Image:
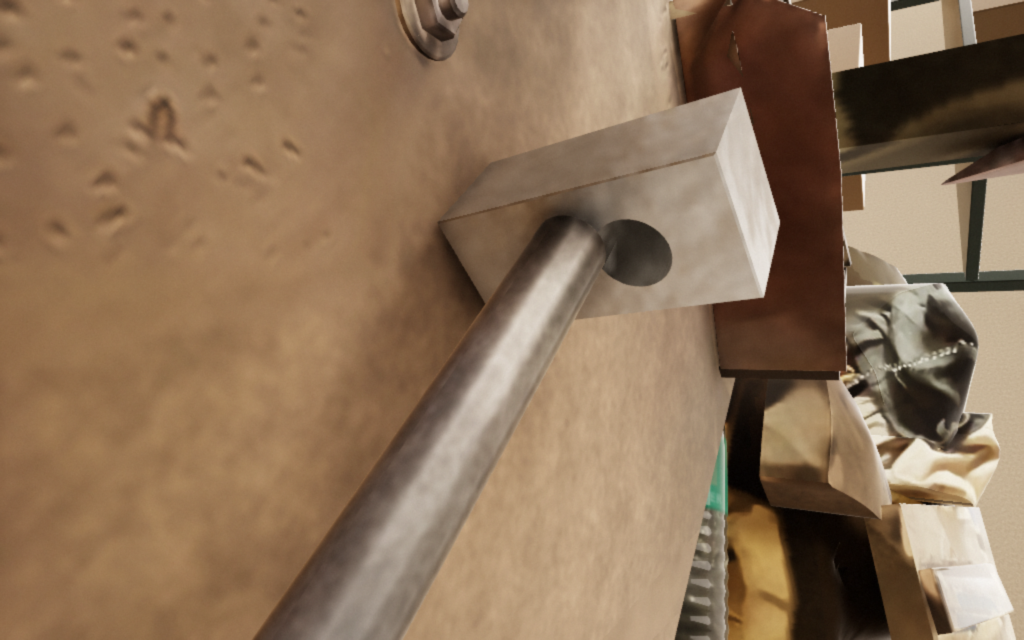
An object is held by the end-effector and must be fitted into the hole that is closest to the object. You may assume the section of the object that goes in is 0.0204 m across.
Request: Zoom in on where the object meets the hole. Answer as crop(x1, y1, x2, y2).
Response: crop(430, 110, 790, 470)
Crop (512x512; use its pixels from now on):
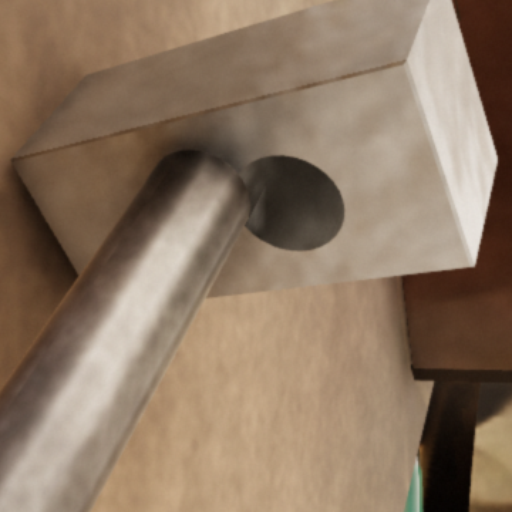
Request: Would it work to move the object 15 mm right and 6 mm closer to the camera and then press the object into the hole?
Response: Yes. It's already straight, so go ahead.
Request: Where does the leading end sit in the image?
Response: (200, 194)
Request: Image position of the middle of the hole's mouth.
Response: (287, 205)
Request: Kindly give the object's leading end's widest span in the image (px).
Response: 107 px
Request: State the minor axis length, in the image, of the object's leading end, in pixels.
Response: 82 px
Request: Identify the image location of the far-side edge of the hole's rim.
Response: (265, 243)
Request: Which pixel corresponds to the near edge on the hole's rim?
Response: (311, 162)
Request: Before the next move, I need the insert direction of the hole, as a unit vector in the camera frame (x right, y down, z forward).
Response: [0.39, -0.65, 0.66]
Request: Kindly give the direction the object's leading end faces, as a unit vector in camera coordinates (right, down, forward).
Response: [0.40, -0.63, 0.67]
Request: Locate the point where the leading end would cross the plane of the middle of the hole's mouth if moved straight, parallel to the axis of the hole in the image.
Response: (202, 191)
